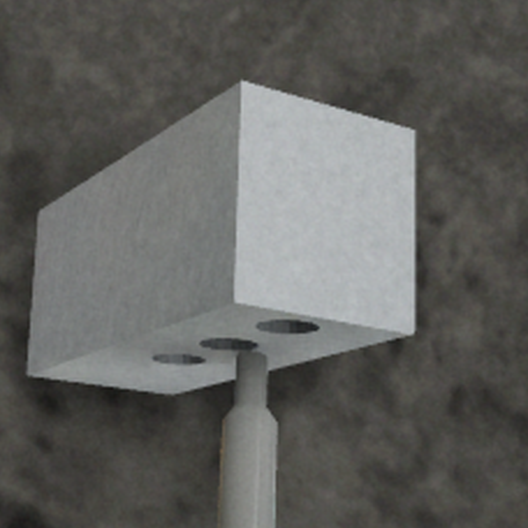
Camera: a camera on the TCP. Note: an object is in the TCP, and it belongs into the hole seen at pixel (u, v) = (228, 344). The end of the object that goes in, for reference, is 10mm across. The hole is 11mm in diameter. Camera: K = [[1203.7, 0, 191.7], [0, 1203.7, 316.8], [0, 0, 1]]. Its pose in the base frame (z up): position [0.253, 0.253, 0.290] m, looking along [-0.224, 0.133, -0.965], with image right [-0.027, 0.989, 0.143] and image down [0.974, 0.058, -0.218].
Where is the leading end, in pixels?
(252, 358)
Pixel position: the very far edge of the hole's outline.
(228, 350)
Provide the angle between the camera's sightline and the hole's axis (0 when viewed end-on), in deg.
78 deg
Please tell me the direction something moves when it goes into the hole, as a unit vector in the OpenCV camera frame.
[0.04, -0.97, 0.23]
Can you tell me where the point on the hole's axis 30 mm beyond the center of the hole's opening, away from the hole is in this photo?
(223, 508)
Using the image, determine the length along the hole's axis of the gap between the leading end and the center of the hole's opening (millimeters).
1.3 mm
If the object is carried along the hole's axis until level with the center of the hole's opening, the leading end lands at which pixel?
(252, 351)
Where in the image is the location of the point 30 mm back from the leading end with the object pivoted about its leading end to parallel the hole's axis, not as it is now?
(247, 518)
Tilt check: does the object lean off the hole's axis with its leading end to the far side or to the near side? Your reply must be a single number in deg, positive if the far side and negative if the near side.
+14
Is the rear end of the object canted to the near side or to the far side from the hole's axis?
Near side
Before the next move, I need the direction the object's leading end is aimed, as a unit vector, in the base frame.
[-0.97, 0.06, -0.24]
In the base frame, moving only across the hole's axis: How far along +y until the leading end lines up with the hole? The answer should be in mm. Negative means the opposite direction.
-5.3
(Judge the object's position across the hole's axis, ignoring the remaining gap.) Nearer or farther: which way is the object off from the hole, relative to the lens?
Farther
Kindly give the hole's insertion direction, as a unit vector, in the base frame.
[-1.00, 0.01, 0.00]
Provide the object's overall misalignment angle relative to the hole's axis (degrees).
14 deg
